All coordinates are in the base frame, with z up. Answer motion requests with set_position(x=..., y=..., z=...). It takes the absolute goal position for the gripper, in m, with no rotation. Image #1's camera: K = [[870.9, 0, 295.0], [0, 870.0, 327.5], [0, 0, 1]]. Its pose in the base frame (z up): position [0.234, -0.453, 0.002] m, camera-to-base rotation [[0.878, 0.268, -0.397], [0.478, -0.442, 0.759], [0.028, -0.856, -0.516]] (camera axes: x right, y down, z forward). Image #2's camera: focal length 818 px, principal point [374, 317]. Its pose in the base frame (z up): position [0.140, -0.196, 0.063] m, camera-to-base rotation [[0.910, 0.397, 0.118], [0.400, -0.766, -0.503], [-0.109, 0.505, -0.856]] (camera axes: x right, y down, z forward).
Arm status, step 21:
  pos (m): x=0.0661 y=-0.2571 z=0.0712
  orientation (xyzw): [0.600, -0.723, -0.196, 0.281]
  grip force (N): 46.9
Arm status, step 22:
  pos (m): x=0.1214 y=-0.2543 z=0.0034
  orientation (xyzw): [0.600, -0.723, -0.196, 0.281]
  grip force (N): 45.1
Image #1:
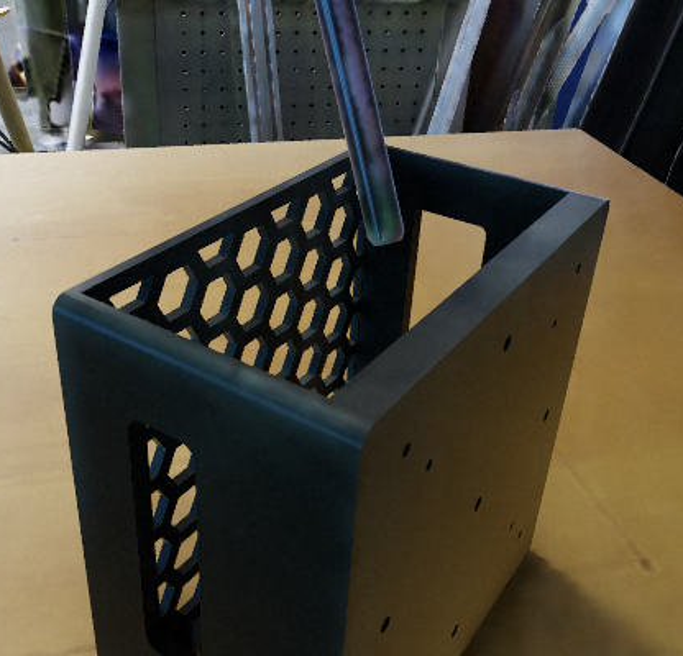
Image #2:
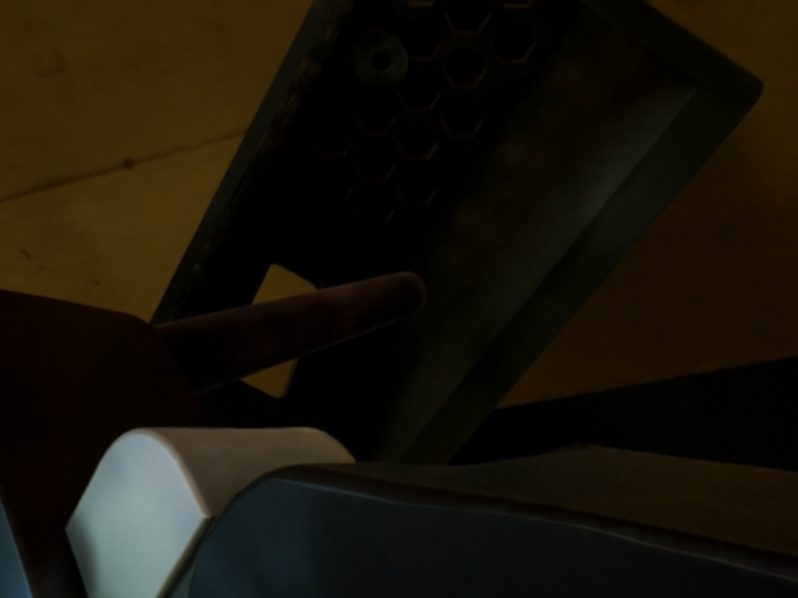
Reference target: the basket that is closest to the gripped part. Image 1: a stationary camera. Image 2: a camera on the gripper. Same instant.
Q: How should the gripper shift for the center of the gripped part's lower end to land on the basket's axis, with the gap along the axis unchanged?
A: set_position(x=0.1118, y=-0.2506, z=0.0034)
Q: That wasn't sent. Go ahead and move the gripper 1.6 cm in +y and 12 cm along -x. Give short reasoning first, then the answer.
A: Now at x=0.1214 y=-0.2543 z=0.0034
Move by x=-0.1200 y=0.0160 z=0.0000
x: 0.1214 - 0.1200 = 0.0014
y: -0.2543 + 0.0160 = -0.2383
z: 0.0034 + 0.0000 = 0.0034
Answer: set_position(x=0.0014, y=-0.2383, z=0.0034)
